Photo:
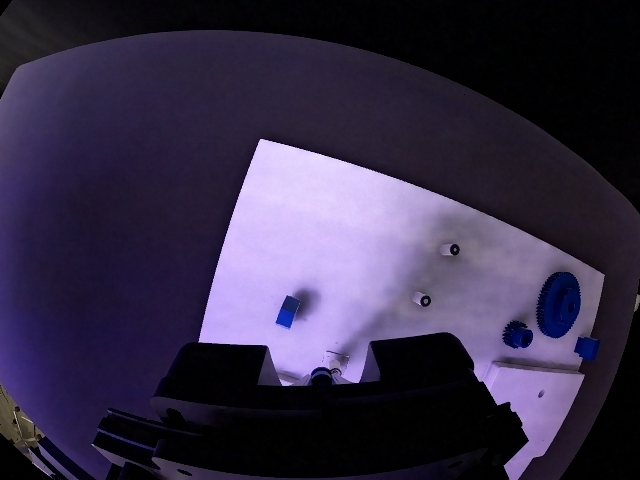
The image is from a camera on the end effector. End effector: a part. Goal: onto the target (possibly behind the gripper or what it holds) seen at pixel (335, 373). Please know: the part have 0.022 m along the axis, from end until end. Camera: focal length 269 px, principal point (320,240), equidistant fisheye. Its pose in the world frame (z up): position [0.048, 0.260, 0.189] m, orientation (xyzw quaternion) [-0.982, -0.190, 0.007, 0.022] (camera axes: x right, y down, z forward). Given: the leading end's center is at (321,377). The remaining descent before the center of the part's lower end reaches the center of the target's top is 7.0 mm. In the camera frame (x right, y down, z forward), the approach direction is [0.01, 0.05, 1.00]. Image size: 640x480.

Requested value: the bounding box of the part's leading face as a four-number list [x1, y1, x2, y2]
[310, 366, 333, 387]

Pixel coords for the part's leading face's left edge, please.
(310,377)

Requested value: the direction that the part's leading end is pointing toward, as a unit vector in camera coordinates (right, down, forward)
[-0.02, 0.18, 0.98]

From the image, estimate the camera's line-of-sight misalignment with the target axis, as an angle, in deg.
26 deg

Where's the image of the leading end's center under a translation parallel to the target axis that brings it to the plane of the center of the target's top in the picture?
(321,372)

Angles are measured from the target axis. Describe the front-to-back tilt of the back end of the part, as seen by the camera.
Leaning toward the camera

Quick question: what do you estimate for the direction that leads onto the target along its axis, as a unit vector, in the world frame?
[0.00, 0.00, -1.00]

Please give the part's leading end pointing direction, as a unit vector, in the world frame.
[0.03, -0.13, -0.99]

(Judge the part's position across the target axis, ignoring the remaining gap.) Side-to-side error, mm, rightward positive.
-8.8 mm

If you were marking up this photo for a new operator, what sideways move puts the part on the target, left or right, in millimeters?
Right, 8.8 mm

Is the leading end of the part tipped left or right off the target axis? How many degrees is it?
left, 2 deg

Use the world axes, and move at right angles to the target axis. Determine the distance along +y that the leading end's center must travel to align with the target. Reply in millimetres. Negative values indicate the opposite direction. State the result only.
2.2

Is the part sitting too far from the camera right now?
No

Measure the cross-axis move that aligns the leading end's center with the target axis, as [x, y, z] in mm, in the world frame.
[8.7, 2.2, 0.0]

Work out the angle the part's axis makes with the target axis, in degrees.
8 deg
